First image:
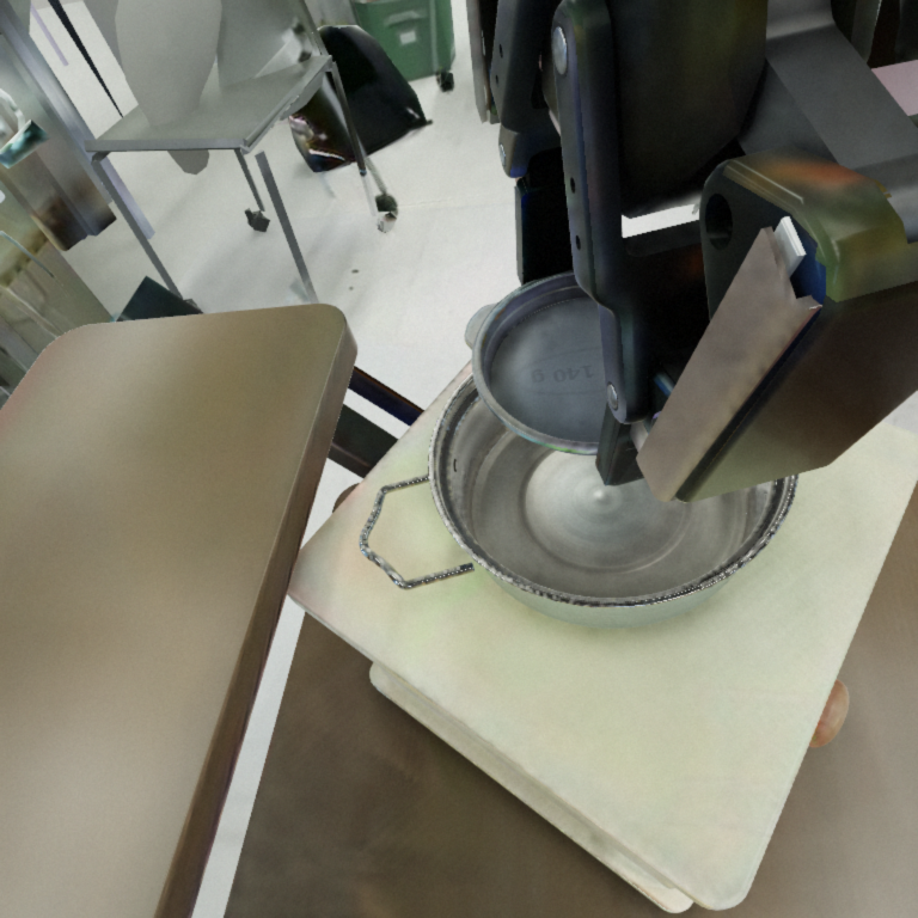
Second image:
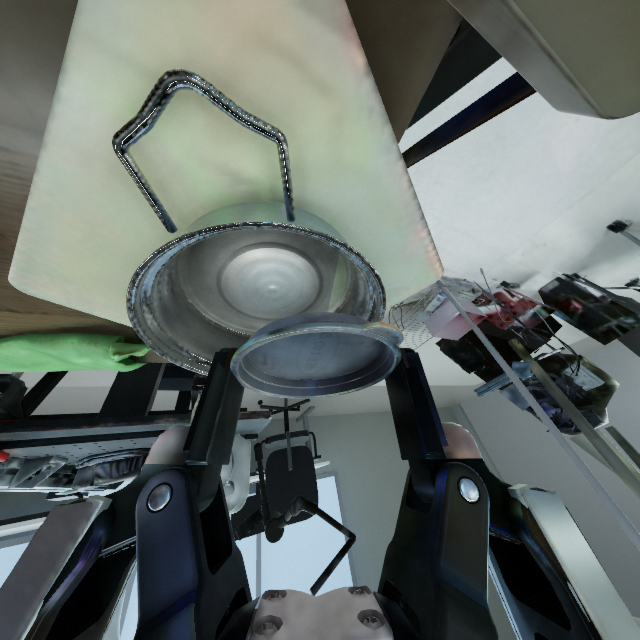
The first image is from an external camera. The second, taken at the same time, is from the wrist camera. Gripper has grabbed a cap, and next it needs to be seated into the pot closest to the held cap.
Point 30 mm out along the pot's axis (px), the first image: [600, 363]
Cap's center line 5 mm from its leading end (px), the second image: [317, 364]
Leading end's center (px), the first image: [591, 370]
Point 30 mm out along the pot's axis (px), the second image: [277, 404]
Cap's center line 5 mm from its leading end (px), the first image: [591, 358]
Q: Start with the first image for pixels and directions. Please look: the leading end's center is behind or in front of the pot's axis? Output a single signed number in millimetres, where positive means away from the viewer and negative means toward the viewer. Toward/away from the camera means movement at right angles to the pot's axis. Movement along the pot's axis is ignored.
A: 17.2
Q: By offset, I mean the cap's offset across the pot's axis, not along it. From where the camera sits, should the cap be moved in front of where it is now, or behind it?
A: in front
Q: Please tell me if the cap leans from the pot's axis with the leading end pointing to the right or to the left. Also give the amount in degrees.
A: 3° left
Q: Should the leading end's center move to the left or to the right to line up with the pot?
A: Right
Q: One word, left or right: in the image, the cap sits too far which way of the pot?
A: left
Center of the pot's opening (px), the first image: [601, 440]
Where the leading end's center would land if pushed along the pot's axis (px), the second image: [312, 334]
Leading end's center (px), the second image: [316, 354]
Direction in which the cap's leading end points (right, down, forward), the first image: [0.14, 0.54, 0.83]
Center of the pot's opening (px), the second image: [274, 334]
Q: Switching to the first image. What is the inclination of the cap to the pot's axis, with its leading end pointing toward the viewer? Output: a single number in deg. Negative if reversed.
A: -4
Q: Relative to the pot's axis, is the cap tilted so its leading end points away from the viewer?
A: Yes
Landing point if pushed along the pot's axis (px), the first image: [592, 395]
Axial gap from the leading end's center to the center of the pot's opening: 10.5 mm
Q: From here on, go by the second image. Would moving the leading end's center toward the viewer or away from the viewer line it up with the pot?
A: Toward
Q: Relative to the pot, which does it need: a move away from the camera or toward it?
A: toward
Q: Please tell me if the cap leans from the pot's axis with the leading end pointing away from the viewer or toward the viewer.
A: Toward
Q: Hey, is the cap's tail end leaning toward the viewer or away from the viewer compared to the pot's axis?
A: Away
